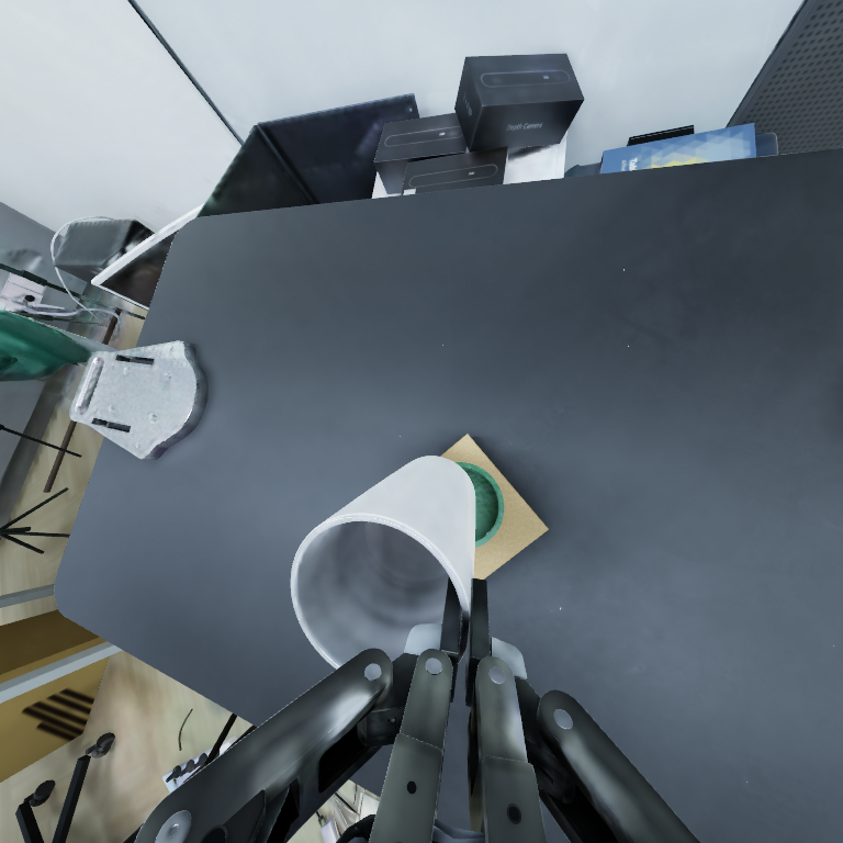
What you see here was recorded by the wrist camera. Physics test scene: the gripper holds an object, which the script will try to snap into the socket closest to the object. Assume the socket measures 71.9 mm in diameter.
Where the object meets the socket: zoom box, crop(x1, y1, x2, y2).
crop(240, 260, 580, 600)
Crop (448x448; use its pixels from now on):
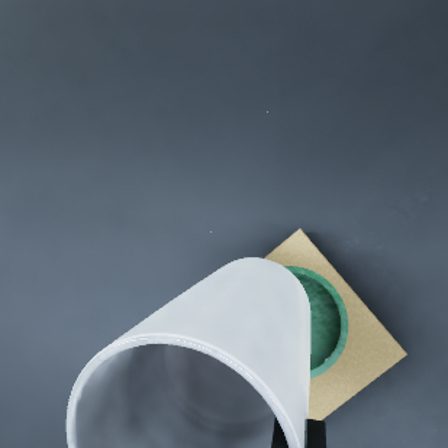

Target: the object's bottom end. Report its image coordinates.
(256, 309)

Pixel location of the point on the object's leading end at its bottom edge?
(260, 359)

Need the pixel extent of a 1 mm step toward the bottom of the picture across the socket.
1.4

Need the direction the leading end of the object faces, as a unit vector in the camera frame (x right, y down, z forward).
[0.25, -0.14, 0.96]

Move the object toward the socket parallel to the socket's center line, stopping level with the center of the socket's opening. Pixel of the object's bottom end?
(270, 306)

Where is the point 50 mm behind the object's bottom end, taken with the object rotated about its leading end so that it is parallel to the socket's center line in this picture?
(233, 312)

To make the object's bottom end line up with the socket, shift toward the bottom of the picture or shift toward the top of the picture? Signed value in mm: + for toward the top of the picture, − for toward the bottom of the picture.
-10.7

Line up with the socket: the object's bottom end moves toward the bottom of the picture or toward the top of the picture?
Down

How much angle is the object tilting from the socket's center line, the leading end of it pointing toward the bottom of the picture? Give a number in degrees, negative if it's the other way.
-19

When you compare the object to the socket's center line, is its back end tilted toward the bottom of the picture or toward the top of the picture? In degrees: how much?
Down, 19°
